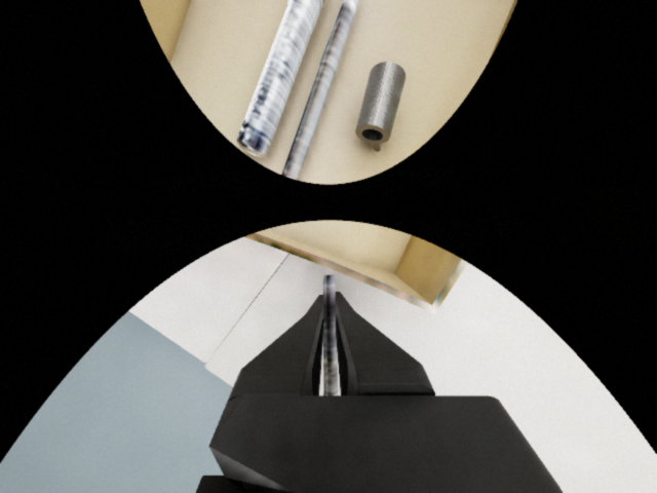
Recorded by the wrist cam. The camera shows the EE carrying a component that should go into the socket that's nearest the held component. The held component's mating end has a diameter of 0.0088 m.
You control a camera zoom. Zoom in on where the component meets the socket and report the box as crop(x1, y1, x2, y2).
crop(250, 100, 510, 360)
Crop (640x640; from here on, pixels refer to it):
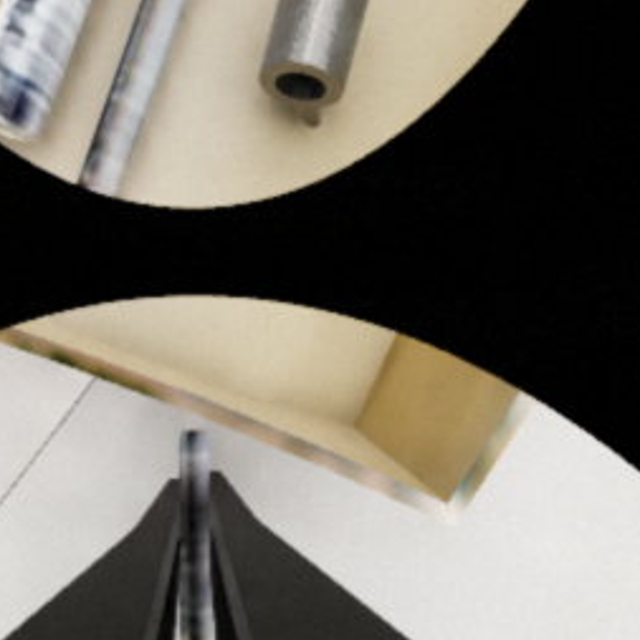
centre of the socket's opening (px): (300, 87)
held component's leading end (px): (193, 429)
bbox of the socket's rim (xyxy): [274, 72, 326, 100]
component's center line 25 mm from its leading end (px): (194, 521)
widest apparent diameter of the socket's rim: 53 px
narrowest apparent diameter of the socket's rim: 26 px
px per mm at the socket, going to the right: 3.8
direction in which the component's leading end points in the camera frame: [-0.02, -1.00, -0.02]
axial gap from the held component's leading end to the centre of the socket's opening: 96 mm
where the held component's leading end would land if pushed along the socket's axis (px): (286, 68)
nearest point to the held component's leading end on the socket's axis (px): (211, 428)
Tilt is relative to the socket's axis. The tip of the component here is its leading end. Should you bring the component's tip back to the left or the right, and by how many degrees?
The right, 15°
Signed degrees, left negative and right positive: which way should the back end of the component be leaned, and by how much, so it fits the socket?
-15°
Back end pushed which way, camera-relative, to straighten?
Away from the camera.
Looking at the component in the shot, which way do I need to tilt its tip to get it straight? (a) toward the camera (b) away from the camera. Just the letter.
a
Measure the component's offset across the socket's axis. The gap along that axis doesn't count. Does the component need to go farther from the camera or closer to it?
Farther from the camera, by 8 mm.
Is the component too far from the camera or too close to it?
Too close to the camera, by 8 mm.
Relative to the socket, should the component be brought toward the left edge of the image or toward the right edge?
It should be brought toward the right edge.
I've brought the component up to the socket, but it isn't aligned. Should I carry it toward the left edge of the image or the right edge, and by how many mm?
The right edge, 5 mm
